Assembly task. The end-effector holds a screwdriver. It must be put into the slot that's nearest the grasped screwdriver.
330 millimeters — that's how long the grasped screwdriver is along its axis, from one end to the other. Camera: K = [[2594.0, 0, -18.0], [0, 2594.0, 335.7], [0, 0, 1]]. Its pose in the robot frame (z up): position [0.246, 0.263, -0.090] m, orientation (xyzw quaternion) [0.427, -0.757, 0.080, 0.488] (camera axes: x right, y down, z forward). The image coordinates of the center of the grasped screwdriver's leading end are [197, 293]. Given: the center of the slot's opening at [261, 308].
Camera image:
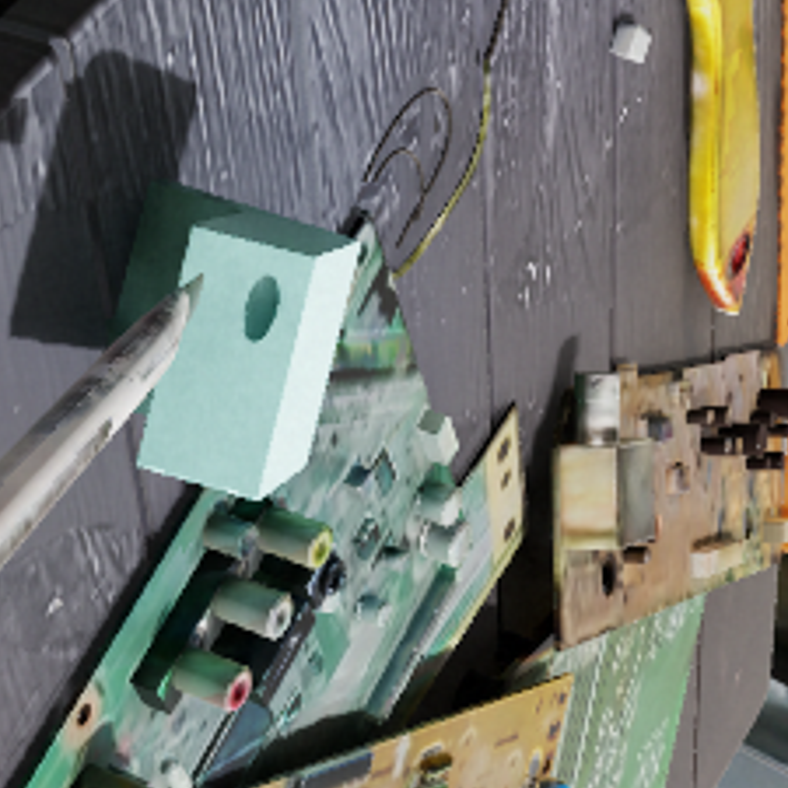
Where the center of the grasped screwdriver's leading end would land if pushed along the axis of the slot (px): [215, 286]
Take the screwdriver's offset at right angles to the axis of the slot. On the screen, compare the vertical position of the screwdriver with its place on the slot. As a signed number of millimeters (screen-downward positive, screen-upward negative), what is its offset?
-2.9 mm
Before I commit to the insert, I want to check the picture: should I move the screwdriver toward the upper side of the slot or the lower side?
Move it toward the lower side in the picture.
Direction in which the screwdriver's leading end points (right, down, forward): [0.24, -0.20, 0.95]
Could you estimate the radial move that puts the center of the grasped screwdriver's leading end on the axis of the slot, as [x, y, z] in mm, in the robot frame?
[-2.0, -0.7, 6.8]
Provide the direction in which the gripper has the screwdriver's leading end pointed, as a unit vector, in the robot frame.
[-0.53, -0.77, -0.35]
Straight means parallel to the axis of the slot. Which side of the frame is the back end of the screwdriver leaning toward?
Right
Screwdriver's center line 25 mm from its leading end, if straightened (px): [151, 309]
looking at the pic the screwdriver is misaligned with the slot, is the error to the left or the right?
to the left
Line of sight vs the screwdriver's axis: 14 degrees
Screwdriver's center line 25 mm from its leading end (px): [165, 329]
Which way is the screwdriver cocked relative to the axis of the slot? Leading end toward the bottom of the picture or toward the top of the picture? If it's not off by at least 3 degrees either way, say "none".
Up
